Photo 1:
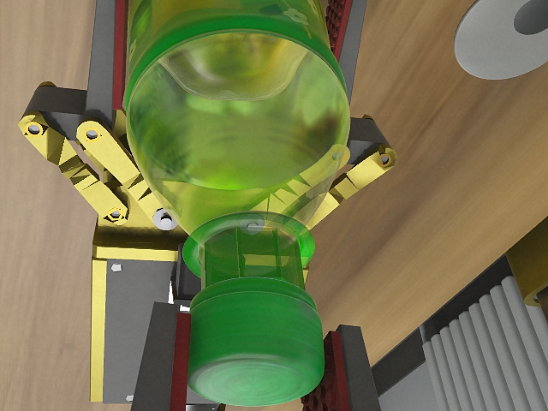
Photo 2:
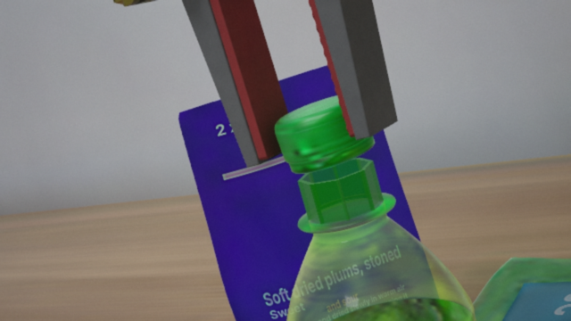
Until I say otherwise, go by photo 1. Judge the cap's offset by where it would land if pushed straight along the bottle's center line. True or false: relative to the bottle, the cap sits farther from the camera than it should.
False
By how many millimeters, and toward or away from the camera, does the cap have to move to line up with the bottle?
3.6 mm away from the camera.
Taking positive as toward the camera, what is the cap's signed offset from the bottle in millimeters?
+3.6 mm
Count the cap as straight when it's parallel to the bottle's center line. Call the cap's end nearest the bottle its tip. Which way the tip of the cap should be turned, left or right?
It should be turned to the left.
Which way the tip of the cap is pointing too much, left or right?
It points too much to the right.
